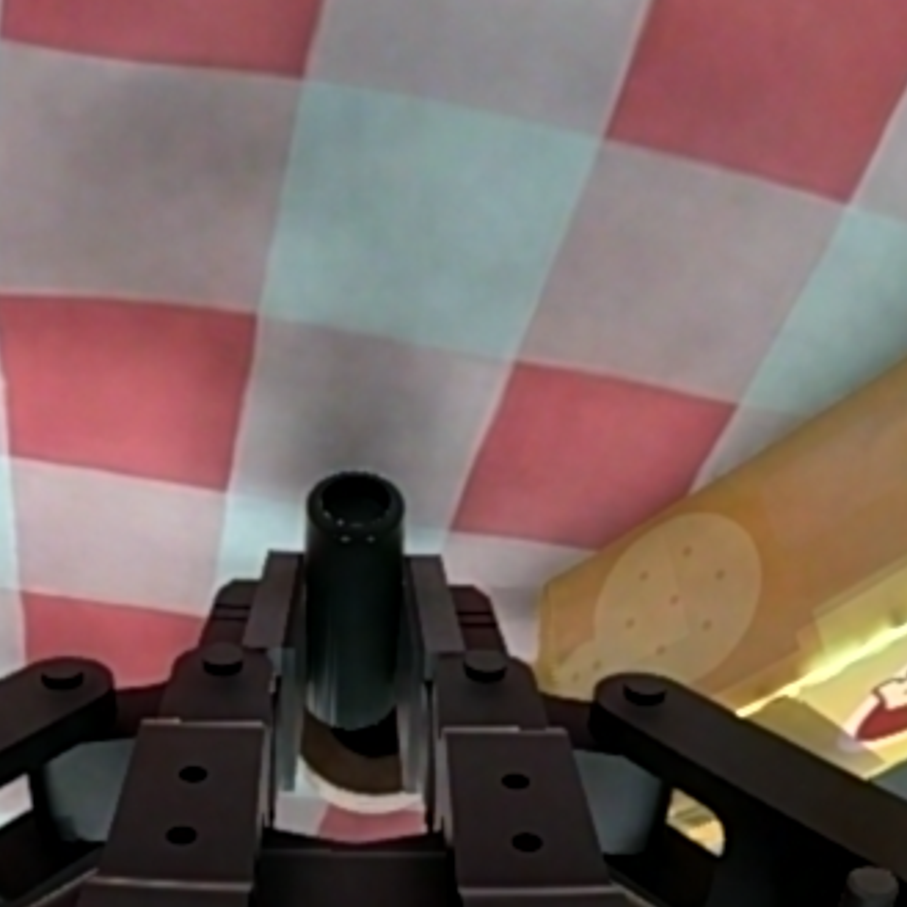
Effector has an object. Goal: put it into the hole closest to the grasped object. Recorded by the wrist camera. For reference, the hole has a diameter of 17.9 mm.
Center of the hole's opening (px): [375, 710]
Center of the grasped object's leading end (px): [350, 690]
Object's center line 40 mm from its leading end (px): [355, 519]
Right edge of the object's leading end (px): [398, 691]
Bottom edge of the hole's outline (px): [375, 757]
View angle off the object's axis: 36.5°
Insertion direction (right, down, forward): [-0.04, 0.54, 0.84]
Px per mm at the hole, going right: 5.5
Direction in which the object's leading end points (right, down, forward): [-0.04, 0.80, 0.60]

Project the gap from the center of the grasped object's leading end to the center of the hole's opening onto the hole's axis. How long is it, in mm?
Unclear from nearly end-on: about 0 to 18 mm. A look from the side would settle it.
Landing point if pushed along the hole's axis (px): [349, 713]

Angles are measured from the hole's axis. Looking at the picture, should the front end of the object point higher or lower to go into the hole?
higher

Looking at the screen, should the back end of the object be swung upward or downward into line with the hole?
downward

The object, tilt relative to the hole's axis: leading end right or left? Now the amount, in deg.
0.0°

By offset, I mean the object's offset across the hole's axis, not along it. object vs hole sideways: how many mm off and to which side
5 mm, left

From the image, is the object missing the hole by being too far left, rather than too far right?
Yes
